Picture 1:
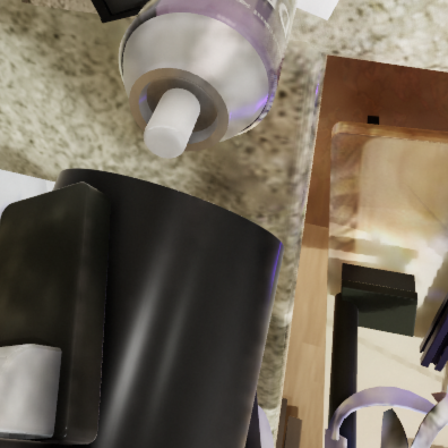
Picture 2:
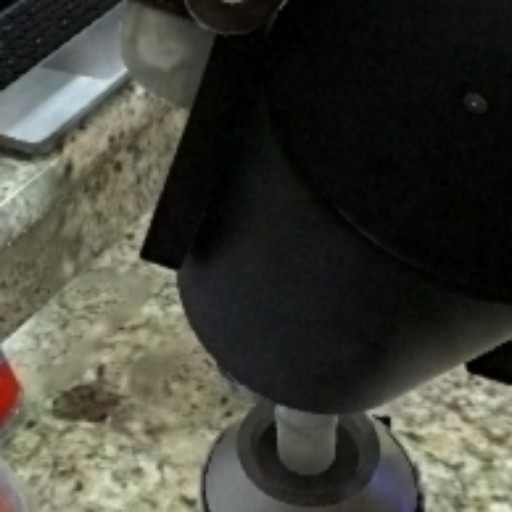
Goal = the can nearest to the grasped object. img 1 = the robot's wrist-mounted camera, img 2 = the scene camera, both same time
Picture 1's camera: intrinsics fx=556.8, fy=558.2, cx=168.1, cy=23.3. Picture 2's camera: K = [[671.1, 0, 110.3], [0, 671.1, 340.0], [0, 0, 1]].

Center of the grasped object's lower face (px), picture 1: [168, 213]
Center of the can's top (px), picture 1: [162, 143]
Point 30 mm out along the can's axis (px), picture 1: [121, 232]
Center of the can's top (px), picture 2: [305, 406]
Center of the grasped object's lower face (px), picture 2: [312, 278]
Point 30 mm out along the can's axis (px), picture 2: [304, 303]
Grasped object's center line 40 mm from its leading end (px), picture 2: [437, 143]
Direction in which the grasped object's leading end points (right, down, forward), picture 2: [-0.12, 0.35, 0.93]
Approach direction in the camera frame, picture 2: [0.22, 0.65, 0.73]
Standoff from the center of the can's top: 25.5 mm
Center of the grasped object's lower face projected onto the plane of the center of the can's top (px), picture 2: [312, 365]
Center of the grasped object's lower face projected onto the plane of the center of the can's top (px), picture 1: [198, 137]
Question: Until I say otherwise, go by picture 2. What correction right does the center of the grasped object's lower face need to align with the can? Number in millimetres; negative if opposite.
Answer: -1.4
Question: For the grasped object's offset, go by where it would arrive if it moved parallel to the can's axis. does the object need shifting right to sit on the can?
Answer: no
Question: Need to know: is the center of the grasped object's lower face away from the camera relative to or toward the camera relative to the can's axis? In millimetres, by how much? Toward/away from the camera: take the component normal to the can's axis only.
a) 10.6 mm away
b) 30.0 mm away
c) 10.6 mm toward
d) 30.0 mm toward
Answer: a
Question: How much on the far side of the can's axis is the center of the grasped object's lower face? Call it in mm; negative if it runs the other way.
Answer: 10.6
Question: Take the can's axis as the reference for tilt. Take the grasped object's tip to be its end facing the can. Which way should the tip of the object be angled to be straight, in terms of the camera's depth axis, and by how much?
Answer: Toward the camera, 19°
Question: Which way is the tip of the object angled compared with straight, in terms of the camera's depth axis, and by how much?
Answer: Away from the camera, 19°
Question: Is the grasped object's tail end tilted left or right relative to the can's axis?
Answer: Right
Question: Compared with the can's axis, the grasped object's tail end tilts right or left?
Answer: Right
